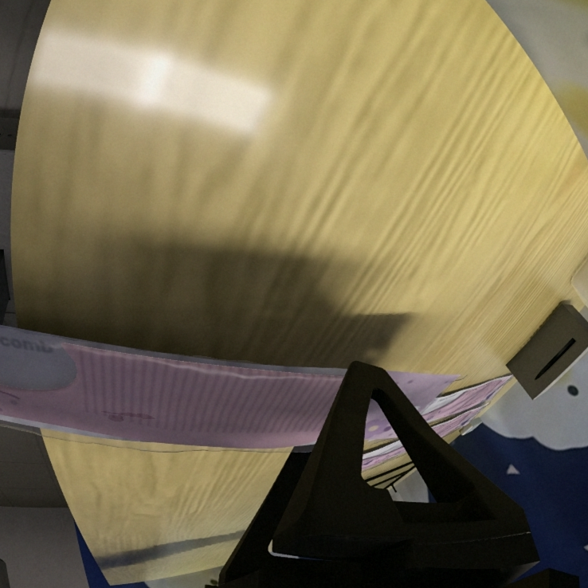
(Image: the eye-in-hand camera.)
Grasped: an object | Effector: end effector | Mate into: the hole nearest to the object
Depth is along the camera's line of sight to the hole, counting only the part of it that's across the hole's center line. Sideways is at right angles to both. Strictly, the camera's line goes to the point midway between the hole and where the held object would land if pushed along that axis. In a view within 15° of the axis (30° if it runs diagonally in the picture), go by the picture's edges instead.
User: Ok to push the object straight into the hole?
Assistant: Not yet. Swing the object's rear end 8 degrees down in the image and 6 degrees towards the camera, pivoting on its leading end. Then guide it straight in.
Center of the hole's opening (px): [554, 359]
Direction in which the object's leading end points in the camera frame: [0.87, 0.15, 0.48]
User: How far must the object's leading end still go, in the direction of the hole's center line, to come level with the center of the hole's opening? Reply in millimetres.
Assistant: Can't tell exactly from this far: roughly 222 to 265 mm. A closer look would help.
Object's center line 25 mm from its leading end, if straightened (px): [398, 419]
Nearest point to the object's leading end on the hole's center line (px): [428, 408]
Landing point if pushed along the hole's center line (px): [554, 360]
